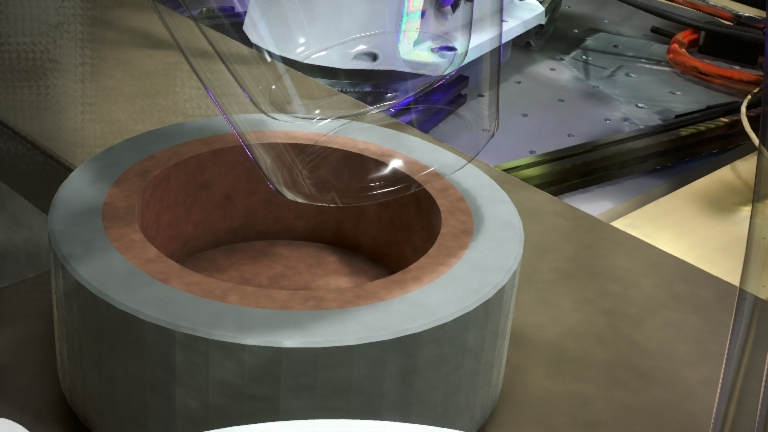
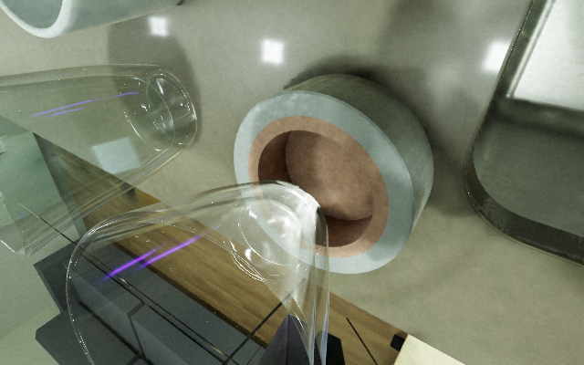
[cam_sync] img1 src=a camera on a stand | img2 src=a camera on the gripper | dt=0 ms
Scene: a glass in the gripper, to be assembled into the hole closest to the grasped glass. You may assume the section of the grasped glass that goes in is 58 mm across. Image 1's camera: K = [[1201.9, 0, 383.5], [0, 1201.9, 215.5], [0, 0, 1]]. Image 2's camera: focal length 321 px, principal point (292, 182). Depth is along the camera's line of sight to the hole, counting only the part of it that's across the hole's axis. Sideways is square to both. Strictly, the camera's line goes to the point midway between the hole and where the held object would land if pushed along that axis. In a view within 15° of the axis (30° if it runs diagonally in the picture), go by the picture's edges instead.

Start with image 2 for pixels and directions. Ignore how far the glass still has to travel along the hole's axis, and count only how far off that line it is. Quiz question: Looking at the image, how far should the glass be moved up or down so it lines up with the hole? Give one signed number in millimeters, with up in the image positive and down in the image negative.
+1 mm
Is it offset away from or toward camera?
Away
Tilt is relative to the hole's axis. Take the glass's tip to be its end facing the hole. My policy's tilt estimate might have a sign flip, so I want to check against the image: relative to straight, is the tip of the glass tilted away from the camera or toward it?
The tip is tilted away from the camera.
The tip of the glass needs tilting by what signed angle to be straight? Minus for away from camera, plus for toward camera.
+18°
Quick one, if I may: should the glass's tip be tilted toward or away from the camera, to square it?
Toward
